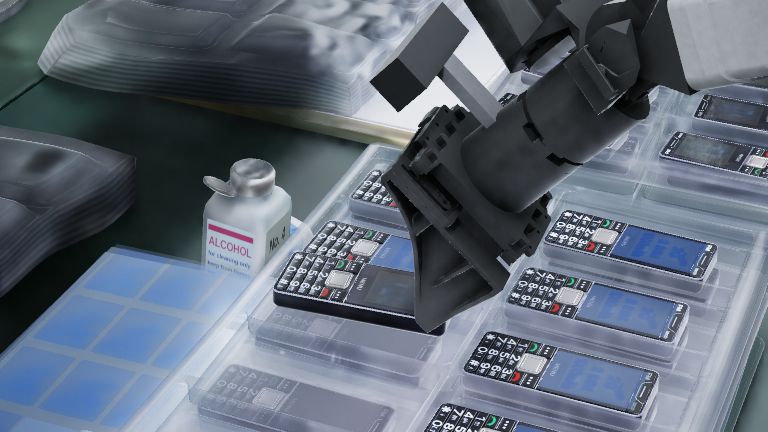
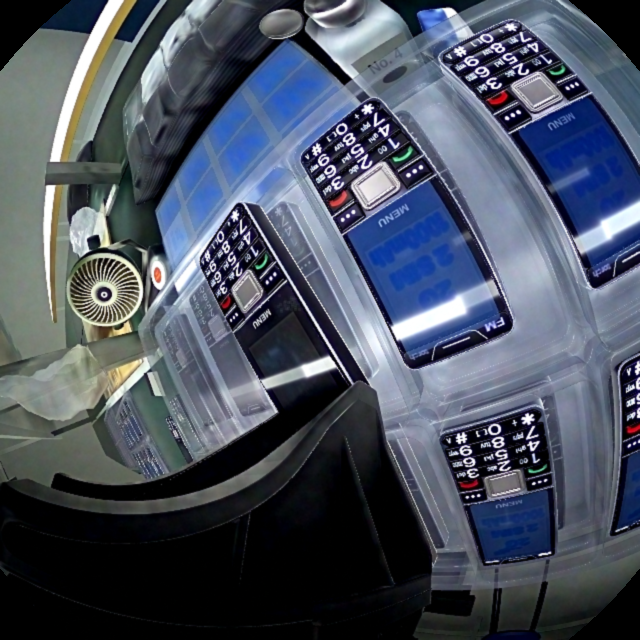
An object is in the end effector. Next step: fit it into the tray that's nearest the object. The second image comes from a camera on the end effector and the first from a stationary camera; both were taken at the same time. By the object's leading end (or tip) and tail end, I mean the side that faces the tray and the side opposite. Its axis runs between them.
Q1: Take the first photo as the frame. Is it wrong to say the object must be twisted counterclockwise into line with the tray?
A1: Yes
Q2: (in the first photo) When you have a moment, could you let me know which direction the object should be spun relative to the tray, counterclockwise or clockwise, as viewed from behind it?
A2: Clockwise
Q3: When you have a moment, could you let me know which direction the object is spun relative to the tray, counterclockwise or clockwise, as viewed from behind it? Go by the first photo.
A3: Counterclockwise
